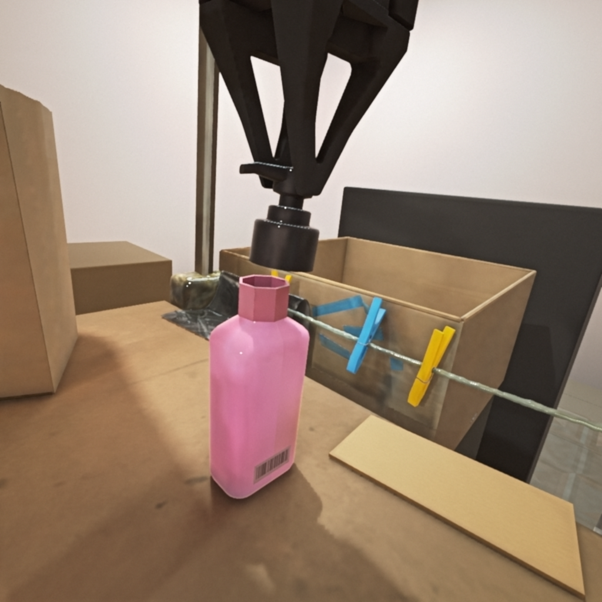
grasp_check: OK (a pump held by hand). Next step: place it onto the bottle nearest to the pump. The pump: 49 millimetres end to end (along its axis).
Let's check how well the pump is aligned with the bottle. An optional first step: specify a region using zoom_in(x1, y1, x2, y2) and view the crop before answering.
zoom_in(210, 170, 370, 330)
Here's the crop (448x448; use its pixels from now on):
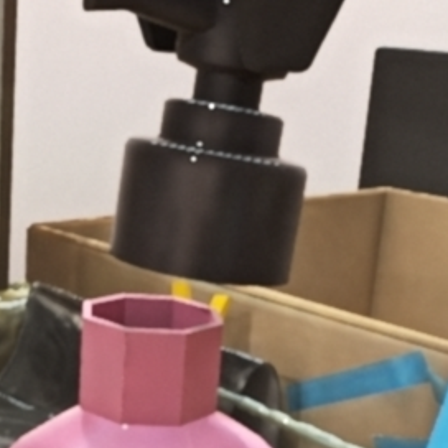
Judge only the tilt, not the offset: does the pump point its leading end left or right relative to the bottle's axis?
left
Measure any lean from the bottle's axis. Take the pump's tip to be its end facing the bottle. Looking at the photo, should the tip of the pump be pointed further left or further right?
It should be pointed further right.
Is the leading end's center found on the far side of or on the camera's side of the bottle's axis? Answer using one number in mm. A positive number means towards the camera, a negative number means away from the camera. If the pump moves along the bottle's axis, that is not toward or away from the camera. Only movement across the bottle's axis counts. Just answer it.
5.6
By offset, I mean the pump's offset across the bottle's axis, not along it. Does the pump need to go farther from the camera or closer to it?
Farther from the camera, by 5.6 mm.
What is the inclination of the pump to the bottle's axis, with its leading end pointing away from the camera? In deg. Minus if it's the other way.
-3
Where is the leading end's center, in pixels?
[199, 265]
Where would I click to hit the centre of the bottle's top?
[152, 312]
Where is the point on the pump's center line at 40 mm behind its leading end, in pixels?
[233, 53]
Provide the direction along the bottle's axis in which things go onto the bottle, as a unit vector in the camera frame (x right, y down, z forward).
[-0.09, 0.95, 0.31]
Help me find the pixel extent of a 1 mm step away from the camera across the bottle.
1.3
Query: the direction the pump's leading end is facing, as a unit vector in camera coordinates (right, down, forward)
[-0.17, 0.95, 0.25]
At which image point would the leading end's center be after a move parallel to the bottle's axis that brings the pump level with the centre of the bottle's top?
[195, 323]
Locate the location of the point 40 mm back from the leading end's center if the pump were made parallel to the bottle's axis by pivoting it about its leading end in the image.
[216, 50]
